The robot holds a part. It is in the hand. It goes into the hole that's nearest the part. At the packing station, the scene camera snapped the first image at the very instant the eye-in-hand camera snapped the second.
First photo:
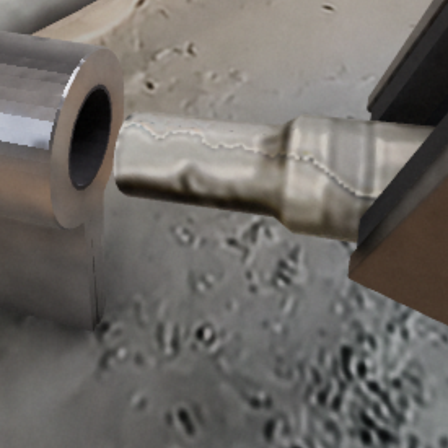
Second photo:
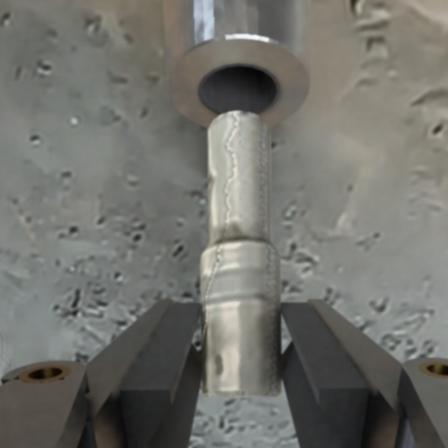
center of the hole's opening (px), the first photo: (91, 136)
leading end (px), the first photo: (130, 152)
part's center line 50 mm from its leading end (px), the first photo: (371, 181)
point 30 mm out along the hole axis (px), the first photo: (227, 161)
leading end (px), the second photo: (239, 132)
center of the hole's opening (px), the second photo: (239, 93)
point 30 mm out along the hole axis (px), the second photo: (242, 207)
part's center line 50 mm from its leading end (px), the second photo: (241, 309)
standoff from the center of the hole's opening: 9 mm
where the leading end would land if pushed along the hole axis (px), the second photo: (238, 98)
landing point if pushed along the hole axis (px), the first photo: (92, 145)

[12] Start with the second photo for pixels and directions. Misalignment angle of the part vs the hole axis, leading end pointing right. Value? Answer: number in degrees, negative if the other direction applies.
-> 1

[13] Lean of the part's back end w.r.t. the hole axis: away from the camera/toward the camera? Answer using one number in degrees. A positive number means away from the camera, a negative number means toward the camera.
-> -6

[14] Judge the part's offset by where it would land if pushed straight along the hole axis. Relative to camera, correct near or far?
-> Near
